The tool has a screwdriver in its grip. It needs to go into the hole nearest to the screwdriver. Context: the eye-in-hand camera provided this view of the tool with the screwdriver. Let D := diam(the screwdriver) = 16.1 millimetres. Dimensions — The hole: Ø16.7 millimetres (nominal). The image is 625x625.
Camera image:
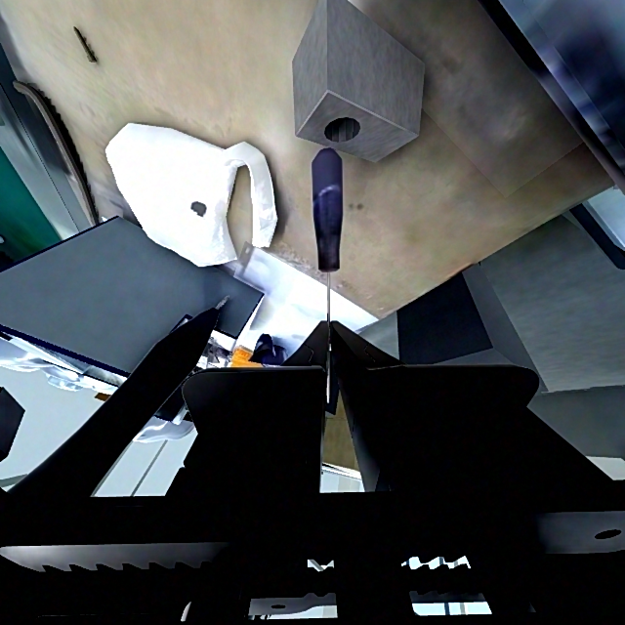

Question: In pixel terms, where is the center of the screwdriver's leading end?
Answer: (326,154)
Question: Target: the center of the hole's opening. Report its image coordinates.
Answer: (342,130)
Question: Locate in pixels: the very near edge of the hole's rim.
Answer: (342,117)
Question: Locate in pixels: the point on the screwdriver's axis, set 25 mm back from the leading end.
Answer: (327,208)
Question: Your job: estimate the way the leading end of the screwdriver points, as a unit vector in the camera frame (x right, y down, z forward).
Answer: [-0.03, -0.99, -0.16]
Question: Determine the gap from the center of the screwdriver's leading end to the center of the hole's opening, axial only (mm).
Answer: 6.6
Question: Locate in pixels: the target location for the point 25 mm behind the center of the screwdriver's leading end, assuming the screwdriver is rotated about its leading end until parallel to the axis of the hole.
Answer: (327,209)
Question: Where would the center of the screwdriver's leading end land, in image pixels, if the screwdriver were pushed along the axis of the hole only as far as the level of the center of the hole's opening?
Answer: (326,138)
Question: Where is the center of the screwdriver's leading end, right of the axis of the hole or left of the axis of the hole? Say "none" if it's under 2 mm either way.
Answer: Left
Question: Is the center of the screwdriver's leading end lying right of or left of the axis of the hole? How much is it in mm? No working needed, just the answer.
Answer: 7.3 mm left
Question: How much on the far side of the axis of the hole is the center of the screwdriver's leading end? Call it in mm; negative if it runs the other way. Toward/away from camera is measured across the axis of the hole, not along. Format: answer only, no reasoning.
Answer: 4.4
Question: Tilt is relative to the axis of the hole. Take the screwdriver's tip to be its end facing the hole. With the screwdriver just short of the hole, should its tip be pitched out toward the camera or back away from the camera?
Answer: Out toward the camera
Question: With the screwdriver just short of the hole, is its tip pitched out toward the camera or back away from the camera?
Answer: Back away from the camera
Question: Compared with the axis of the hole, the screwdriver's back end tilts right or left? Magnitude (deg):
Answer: 0°
